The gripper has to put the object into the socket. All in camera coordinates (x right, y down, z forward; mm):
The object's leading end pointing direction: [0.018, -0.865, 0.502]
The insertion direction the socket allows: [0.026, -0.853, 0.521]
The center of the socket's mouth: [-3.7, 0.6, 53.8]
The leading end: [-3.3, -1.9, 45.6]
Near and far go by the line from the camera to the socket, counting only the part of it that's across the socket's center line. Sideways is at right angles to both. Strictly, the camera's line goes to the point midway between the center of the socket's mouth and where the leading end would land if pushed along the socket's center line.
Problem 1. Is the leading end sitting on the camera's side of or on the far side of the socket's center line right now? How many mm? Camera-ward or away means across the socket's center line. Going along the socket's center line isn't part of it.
camera's side, 8.4 mm
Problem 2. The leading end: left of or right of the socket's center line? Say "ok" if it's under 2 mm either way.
ok
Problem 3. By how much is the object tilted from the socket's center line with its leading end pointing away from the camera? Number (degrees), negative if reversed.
-1
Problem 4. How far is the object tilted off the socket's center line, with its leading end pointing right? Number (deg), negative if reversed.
-1
